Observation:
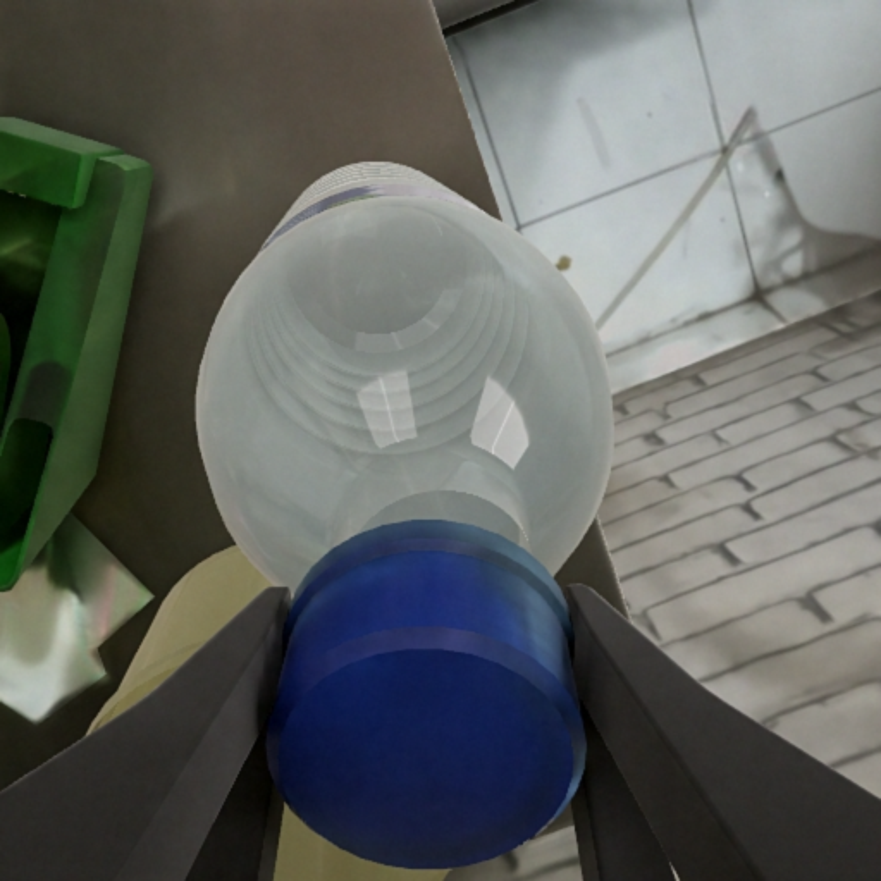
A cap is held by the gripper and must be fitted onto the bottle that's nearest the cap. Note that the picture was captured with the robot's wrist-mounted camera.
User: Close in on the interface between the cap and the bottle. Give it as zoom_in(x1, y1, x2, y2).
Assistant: zoom_in(190, 360, 670, 840)
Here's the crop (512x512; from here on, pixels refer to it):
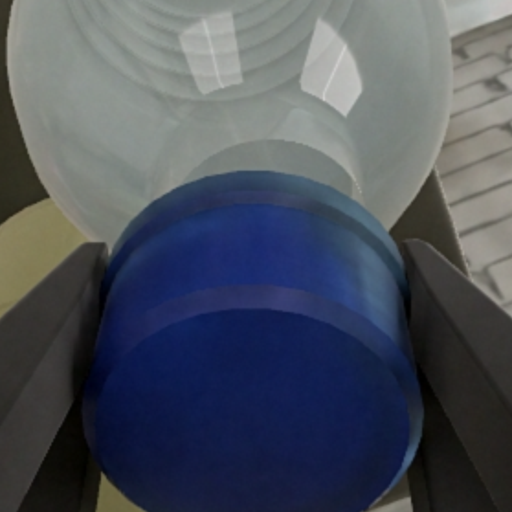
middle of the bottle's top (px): (266, 235)
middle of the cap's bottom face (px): (255, 303)
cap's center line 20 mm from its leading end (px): (252, 434)
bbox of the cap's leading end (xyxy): [103, 170, 409, 418]
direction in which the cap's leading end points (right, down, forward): [0.01, -0.43, 0.90]
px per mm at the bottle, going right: 8.0
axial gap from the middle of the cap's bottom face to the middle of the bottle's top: 11.1 mm
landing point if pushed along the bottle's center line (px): (248, 255)
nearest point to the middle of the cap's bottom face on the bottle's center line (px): (275, 281)
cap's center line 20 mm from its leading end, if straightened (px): (272, 415)
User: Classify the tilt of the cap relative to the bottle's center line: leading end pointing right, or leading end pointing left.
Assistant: right
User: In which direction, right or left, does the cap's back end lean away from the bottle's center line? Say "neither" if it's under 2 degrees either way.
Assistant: left
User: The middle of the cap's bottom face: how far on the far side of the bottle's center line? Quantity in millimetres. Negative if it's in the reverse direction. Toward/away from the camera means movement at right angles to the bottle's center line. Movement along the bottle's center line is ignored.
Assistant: 2.3
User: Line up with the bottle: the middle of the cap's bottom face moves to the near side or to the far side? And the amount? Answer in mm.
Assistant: near side, 2.3 mm
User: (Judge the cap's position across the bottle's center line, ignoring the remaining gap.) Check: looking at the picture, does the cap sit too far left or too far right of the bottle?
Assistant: Too far left
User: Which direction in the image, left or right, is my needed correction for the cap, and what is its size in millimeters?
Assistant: Right, 2.7 mm
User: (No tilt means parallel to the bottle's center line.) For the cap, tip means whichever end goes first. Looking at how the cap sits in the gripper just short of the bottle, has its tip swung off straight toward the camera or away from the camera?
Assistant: Its tip has swung 5° toward the camera.
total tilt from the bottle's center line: 9 degrees
